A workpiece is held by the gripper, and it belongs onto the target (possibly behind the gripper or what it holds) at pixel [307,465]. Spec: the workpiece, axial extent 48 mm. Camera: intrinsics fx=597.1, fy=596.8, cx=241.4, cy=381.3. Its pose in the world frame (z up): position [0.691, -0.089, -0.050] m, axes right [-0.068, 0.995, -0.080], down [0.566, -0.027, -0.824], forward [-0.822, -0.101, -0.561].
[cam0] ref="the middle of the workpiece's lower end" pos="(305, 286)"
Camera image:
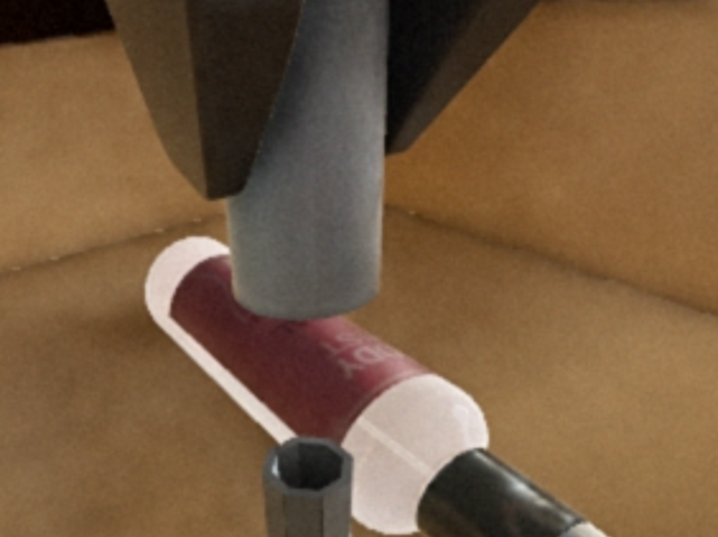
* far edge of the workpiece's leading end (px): (304, 258)
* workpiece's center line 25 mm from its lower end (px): (297, 44)
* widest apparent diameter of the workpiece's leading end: 147 px
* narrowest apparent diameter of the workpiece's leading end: 61 px
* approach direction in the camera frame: [0.08, 0.82, 0.56]
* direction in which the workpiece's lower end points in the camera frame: [0.09, 0.83, 0.55]
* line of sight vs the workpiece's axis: 65°
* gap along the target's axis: 25.4 mm
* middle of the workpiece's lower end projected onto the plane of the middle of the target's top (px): (309, 449)
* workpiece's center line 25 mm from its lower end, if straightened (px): (300, 44)
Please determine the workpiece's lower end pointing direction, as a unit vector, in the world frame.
[0.01, 0.01, -1.00]
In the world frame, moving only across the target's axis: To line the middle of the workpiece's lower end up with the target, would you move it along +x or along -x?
+x
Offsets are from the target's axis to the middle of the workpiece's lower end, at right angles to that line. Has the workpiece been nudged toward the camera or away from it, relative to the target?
Away from it
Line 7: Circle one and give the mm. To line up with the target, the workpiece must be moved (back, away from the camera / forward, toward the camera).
Forward, toward the camera, 3.3 mm
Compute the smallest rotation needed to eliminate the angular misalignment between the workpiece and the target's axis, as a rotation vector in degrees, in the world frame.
[-1, 1, 0]
